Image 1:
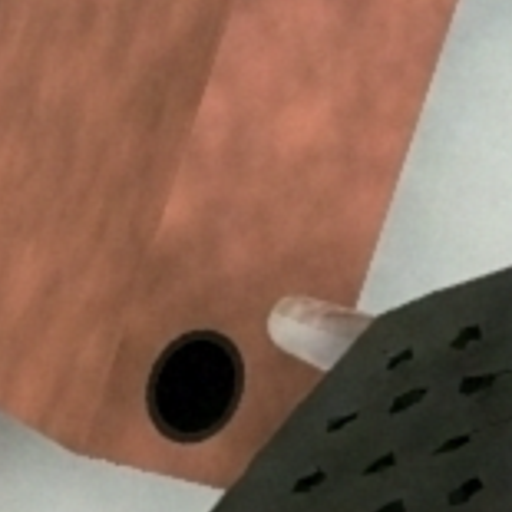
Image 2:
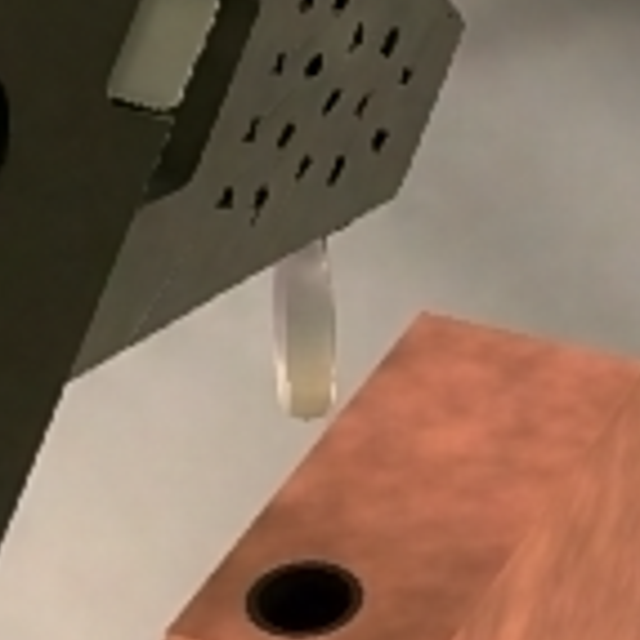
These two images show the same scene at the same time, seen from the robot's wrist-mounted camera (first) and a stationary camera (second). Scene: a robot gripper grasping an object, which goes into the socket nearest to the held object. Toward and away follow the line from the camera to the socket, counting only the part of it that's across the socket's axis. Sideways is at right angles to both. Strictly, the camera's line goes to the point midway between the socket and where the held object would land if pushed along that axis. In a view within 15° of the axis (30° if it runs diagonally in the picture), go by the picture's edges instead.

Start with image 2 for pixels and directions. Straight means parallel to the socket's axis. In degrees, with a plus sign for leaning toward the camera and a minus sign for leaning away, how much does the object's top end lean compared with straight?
-3°
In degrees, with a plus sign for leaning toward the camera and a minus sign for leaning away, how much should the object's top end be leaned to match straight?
+3°
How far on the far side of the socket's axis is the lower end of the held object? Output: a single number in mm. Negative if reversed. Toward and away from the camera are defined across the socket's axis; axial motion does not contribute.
6.6
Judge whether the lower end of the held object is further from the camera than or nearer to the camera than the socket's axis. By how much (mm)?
further, 6.6 mm
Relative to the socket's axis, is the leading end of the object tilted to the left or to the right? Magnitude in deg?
left, 4°
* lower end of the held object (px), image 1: [284, 321]
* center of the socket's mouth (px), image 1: [196, 386]
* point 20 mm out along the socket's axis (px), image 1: [373, 475]
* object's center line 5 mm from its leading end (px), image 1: [334, 335]
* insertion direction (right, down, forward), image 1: [-0.54, -0.12, 0.84]
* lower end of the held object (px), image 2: [307, 412]
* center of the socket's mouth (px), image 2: [304, 599]
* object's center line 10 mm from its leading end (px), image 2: [304, 278]
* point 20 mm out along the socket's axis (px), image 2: [277, 345]
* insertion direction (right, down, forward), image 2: [0.06, 0.83, 0.56]
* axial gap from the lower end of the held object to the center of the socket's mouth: 9.8 mm
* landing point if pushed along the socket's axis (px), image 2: [319, 532]
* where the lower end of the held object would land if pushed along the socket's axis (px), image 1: [201, 285]
